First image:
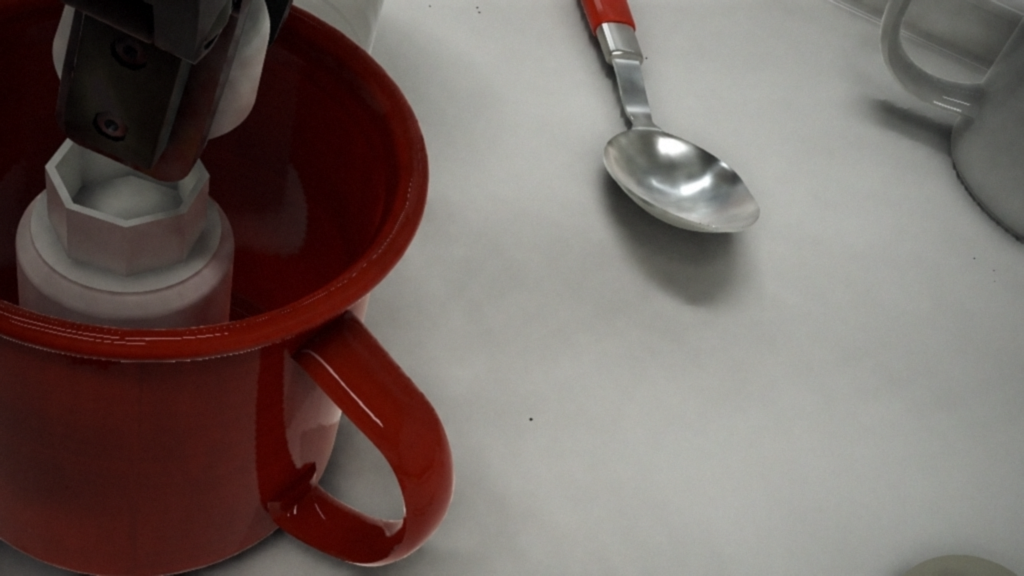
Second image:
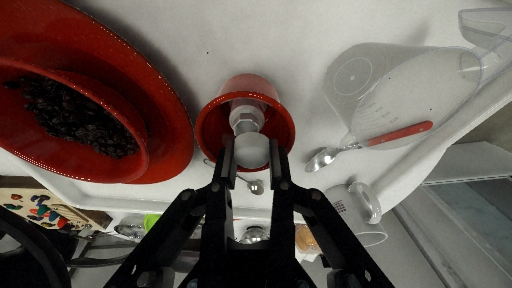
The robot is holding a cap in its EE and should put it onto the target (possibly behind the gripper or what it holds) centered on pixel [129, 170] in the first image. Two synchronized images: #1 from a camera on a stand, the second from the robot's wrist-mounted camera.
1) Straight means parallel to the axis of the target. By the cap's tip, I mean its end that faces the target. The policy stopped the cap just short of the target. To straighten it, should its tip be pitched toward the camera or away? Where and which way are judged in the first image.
Its tip should be pitched toward the camera.
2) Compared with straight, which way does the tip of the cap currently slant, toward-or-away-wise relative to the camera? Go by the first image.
Away from the camera
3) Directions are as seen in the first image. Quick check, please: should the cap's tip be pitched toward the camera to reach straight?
Yes
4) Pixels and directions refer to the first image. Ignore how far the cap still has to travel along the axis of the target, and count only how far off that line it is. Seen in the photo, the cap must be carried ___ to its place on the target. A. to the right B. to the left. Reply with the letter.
B
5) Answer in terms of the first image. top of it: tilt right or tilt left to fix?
left
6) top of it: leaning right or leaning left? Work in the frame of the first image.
right
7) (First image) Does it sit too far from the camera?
Yes.
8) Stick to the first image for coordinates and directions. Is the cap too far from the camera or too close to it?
Too far from the camera, by 4 mm.
